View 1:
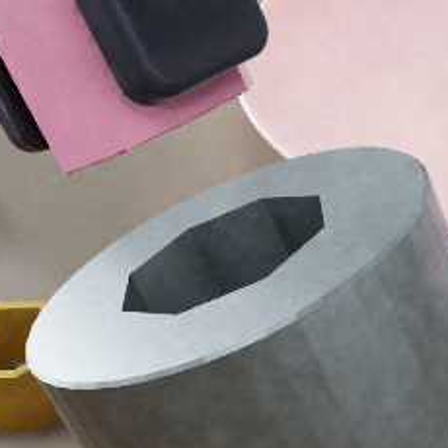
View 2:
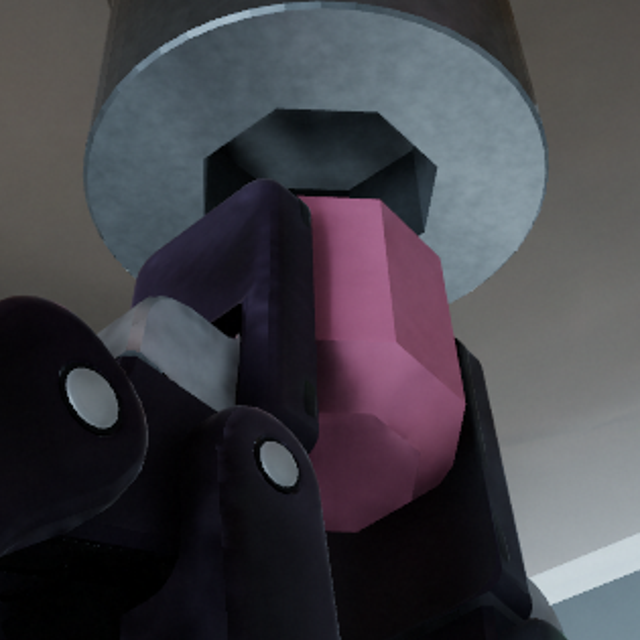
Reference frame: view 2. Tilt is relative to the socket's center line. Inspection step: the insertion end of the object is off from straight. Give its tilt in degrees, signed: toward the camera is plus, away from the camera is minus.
-10°
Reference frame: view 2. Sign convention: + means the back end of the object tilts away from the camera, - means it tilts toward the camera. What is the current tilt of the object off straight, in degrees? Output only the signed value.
-10
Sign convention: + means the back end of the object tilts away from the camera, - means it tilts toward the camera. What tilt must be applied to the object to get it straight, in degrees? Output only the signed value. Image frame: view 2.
+10
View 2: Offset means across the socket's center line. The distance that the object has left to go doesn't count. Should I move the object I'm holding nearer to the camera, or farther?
I should move it farther.
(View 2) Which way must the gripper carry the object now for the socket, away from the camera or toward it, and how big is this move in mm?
Away from the camera, 3.2 mm.
